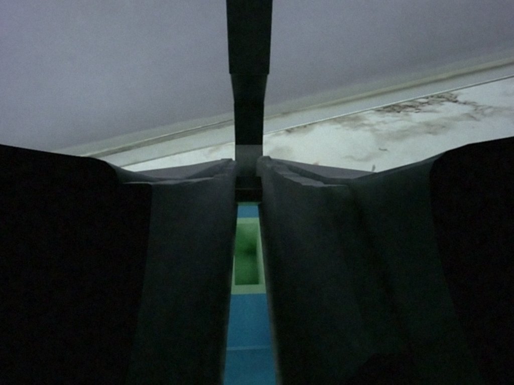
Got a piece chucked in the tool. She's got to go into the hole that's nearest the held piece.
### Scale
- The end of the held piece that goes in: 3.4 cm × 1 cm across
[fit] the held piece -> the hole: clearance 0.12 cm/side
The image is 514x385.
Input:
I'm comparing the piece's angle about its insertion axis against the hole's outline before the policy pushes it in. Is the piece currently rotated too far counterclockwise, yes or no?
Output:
No.
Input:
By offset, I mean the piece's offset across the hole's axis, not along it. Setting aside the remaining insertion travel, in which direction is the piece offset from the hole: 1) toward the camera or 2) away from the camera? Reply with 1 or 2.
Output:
1
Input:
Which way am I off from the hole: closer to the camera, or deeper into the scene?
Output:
Closer to the camera.
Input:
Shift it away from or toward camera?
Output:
Away
